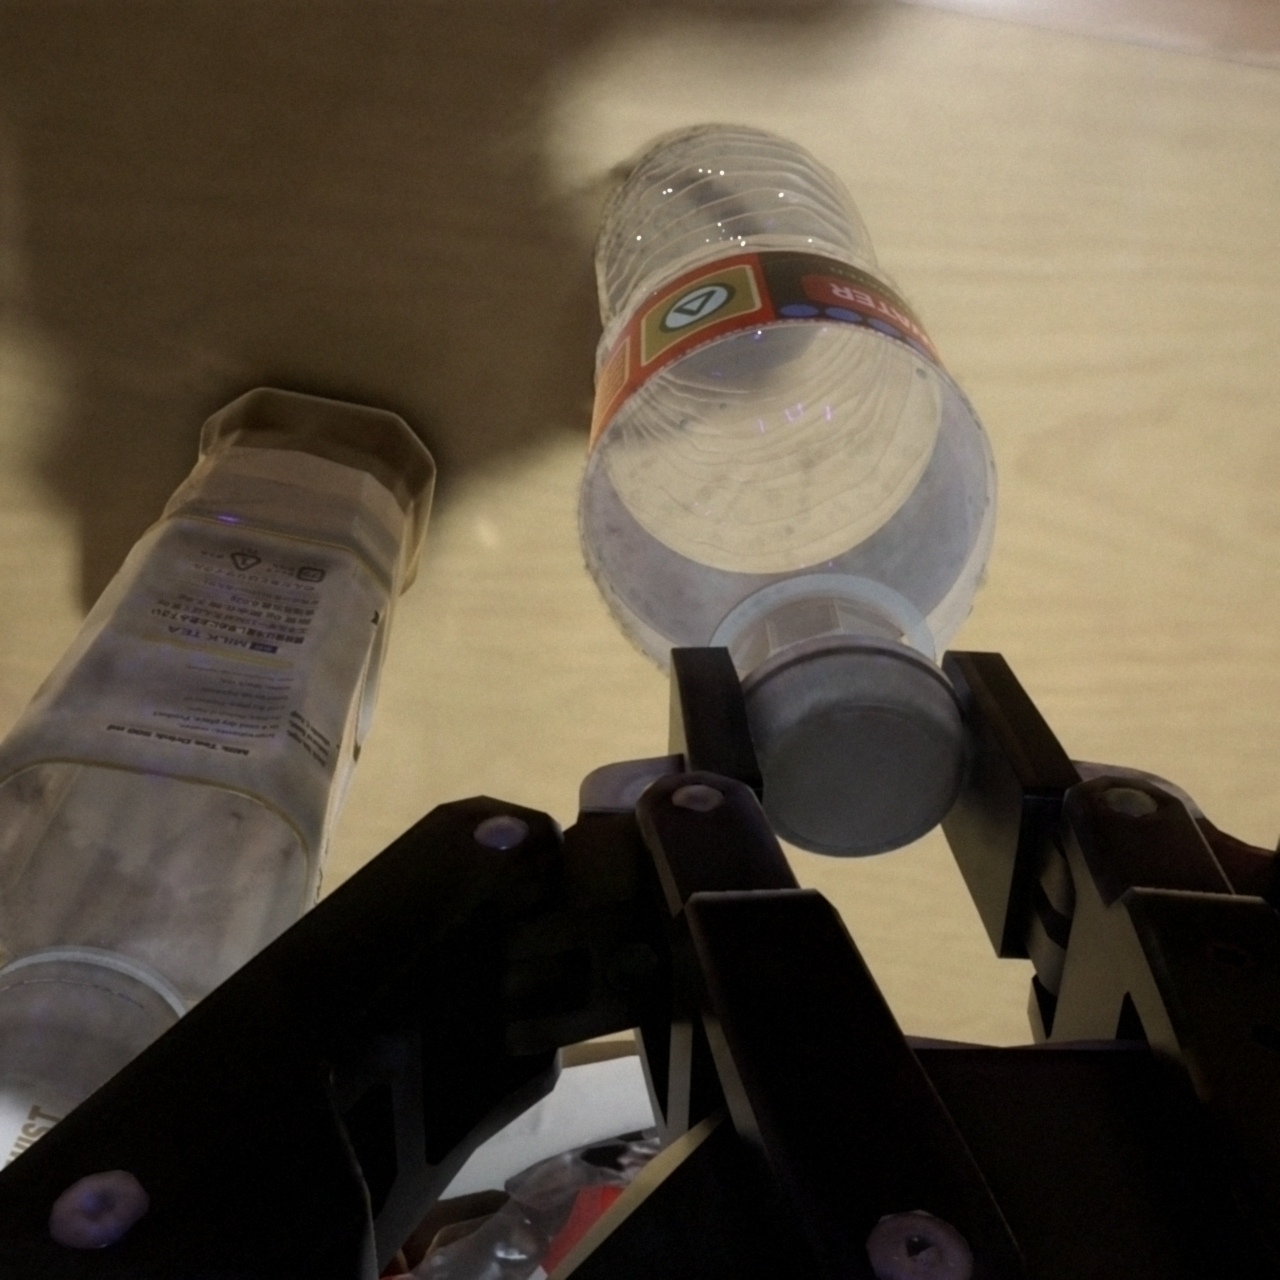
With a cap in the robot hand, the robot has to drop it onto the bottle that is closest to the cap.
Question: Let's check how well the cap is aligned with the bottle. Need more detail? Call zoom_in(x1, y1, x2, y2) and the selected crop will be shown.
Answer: zoom_in(670, 530, 1040, 900)
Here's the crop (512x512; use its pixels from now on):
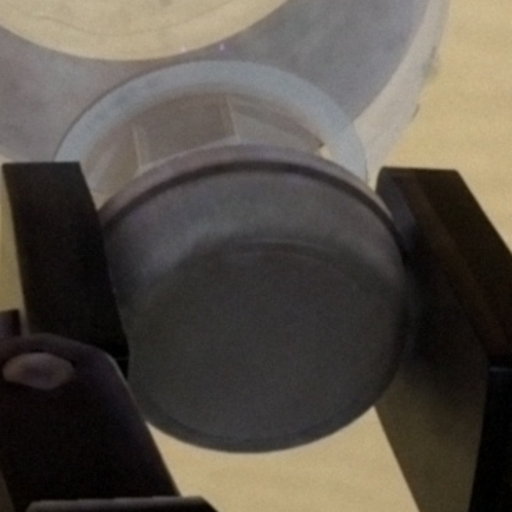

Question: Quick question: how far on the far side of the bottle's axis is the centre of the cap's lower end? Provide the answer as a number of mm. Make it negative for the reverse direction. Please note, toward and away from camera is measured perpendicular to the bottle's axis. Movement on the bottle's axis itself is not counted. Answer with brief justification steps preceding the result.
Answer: Leading end at [234, 272], bottle at [224, 244]
Gap along the axis ≈ 7.5 mm
Pushed straight on, it lands at [223, 225]
Its miss has a component of 19.1 px nearer to the camera
Scale that way ≈ 8.6 px/mm
Offset = 19.1 / 8.6 = 2.2 mm
Answer: -2.2

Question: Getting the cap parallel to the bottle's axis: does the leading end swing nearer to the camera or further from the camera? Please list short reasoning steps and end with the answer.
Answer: Leading end at [234, 272]
10 mm back along its center line: [251, 340]
If it were straight, that would be at [250, 343]
The difference has a component of 2.4 px nearer to the camera
At about 9.08 px/mm, that's 2.4 / 9.08 = 0.3 mm
Its back end leans asin(0.3 / 10) = 2° that way, so its leading end points further from the camera
Answer: nearer

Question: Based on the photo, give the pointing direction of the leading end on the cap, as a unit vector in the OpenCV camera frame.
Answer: [-0.01, -0.52, 0.85]

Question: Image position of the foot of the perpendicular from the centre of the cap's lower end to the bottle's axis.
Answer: [235, 292]
